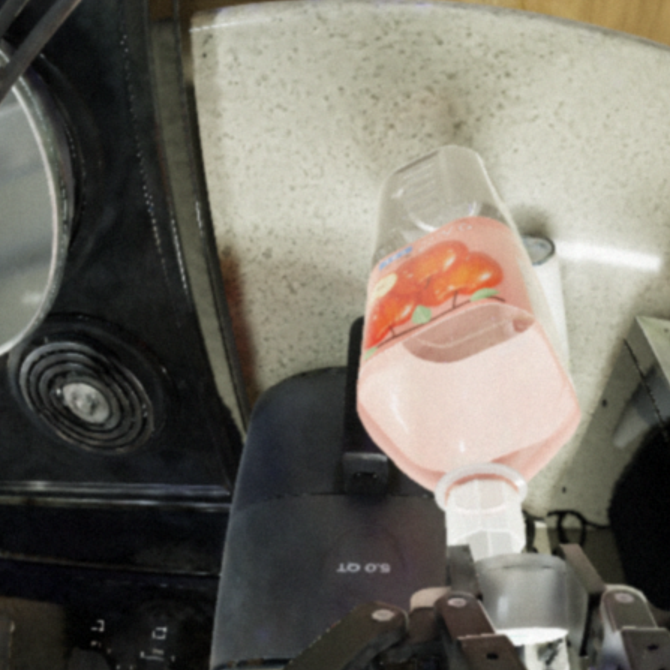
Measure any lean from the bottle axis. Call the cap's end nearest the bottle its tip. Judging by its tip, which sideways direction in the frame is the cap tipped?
Right

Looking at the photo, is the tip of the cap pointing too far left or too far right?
It's pointing too far right.

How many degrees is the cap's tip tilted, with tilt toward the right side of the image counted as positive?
3°

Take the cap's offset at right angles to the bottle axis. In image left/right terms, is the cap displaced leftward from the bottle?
No

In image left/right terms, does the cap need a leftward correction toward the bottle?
Yes

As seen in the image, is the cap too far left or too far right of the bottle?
Too far right

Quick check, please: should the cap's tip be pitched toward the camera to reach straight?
No

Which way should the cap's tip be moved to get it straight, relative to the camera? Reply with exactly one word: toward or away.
away
